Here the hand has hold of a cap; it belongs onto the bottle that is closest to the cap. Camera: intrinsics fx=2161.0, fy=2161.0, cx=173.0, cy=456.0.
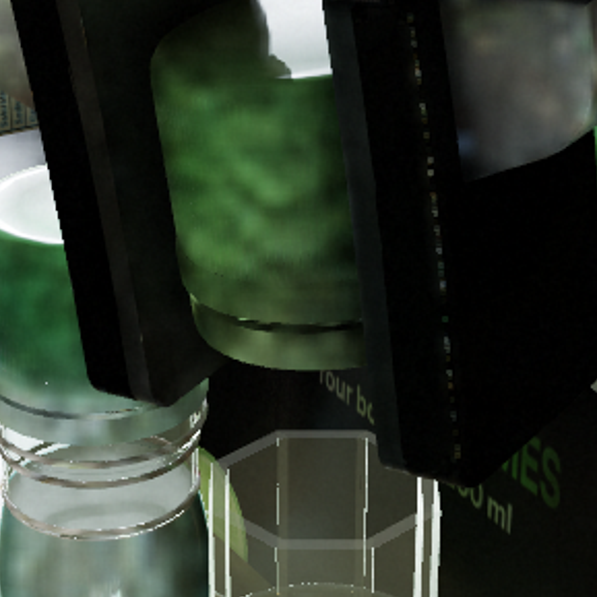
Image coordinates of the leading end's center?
(348, 298)

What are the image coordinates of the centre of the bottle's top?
(323, 487)

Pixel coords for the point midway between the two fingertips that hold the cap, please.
(343, 385)

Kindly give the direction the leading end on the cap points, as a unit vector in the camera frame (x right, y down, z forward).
[0.16, 0.86, 0.48]

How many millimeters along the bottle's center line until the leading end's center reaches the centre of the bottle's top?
18.1 mm

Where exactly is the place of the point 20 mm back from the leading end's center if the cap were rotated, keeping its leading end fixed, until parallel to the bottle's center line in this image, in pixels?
(352, 60)

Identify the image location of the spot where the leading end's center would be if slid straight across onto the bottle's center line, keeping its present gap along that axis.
(325, 295)

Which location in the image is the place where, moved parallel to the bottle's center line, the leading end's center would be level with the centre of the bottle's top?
(345, 490)

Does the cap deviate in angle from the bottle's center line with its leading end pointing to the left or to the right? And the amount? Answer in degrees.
Right, 8°

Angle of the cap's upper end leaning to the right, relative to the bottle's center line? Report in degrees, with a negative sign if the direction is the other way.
-8

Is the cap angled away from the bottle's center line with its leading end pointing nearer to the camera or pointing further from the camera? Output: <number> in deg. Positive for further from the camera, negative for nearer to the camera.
-1

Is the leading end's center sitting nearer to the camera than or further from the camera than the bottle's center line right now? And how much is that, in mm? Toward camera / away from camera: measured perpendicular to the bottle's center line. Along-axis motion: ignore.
Nearer, 0.6 mm

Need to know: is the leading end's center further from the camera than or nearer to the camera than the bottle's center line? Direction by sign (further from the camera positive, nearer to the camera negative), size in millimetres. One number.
-0.6
